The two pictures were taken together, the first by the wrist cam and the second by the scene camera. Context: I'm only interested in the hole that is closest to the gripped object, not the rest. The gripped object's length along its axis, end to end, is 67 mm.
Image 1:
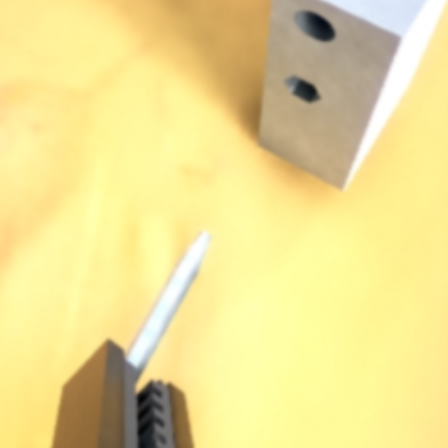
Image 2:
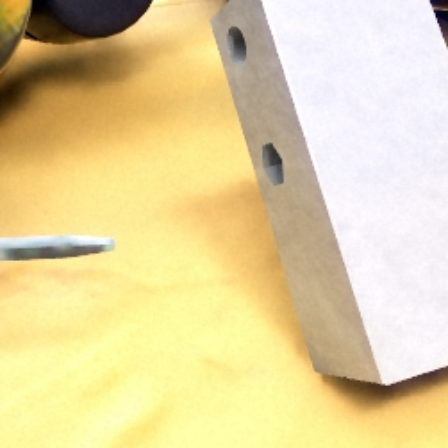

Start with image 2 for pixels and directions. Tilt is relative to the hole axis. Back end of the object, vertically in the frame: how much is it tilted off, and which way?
10°, up
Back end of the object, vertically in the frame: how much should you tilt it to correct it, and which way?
10°, down
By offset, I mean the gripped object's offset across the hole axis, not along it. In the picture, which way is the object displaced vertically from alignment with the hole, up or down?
Down
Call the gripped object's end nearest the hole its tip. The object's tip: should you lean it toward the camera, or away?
toward
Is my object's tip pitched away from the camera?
Yes.
